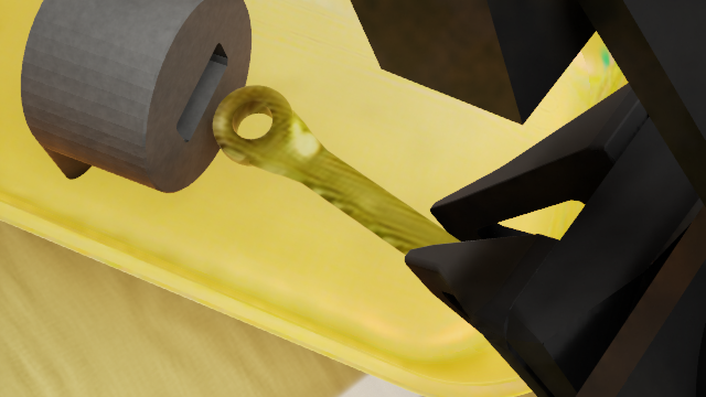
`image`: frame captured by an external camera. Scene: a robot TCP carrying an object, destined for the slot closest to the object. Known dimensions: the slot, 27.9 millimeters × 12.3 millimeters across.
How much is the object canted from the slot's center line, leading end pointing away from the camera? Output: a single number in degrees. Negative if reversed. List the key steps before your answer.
If it were straight, the object would be seen about 68° from end-on
It's seen about 63° from end-on
Its back end leans 68 - 63 = 5° nearer to the camera, so its leading end points further from the camera
So: 5
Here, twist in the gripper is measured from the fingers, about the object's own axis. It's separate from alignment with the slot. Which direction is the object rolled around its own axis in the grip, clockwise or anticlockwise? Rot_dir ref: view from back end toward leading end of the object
Anticlockwise
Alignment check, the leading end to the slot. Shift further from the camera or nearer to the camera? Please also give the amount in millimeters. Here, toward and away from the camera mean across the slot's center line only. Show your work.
Leading end at [224, 104], slot at [203, 93]
Gap along the axis ≈ 4.1 mm
Pushed straight in, it lands at [211, 100]
Its miss has a component of 9.8 px further from the camera
Scale that way ≈ 1.44 px/mm
Offset = 9.8 / 1.44 = 6.8 mm
So: 6.8 mm nearer
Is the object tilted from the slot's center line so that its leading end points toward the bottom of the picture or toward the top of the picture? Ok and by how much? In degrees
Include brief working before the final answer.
Leading end at [224, 104]
50 mm back along its center line: [364, 199]
If it were straight, that would be at [387, 161]
The difference has a component of 43.2 px toward the bottom of the picture
At about 3.7 px/mm, that's 43.2 / 3.7 = 11.7 mm
Its back end leans asin(11.7 / 50) = 14° that way, so its leading end points toward the top of the picture
So: 14° up
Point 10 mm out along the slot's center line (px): [235, 104]
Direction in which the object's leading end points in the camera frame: [-0.79, -0.54, 0.28]
